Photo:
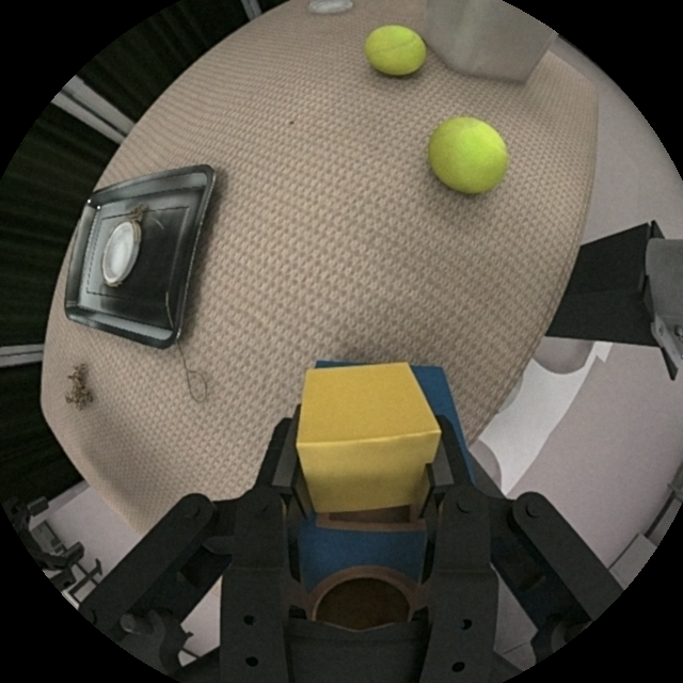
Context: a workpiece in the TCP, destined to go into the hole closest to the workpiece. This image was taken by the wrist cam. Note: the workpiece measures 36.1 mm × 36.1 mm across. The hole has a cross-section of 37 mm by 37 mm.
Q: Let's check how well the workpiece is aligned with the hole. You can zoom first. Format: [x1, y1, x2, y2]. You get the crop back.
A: [240, 360, 480, 600]
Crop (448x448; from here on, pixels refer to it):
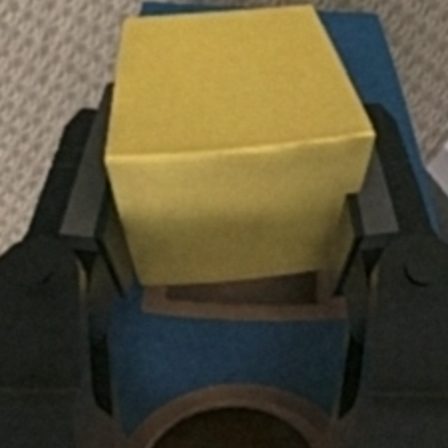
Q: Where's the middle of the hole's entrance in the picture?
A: [250, 231]
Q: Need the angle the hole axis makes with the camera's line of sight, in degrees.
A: 26 degrees
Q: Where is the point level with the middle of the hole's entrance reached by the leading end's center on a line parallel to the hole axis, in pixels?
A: [226, 235]
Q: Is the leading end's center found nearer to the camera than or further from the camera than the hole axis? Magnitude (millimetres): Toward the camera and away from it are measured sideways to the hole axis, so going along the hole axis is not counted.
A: Nearer, 2 mm
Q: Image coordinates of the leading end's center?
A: [230, 205]
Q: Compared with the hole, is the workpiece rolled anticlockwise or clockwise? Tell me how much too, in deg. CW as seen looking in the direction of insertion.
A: Anticlockwise, 8 degrees
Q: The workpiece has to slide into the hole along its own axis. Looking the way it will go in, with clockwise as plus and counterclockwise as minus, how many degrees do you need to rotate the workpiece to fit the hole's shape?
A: +8°
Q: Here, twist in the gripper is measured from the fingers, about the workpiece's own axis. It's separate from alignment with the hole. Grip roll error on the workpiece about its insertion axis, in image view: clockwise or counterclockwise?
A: counterclockwise
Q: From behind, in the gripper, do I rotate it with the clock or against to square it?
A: with
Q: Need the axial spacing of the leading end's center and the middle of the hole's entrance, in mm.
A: 15 mm
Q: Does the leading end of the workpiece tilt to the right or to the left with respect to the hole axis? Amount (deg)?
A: Right, 5 degrees
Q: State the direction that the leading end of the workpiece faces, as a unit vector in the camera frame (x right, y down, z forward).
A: [0.06, 0.90, 0.43]
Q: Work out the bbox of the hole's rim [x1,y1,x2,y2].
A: [160, 162, 334, 304]
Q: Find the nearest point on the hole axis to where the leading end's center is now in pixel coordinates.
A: [257, 200]
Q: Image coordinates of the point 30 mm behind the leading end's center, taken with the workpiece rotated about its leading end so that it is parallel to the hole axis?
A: [243, 115]
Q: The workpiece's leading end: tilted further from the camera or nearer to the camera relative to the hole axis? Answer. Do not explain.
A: Nearer
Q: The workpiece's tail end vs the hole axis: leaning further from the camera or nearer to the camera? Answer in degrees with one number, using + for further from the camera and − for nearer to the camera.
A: 7
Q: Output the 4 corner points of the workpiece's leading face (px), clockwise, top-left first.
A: [144, 148], [299, 136], [338, 267], [139, 287]
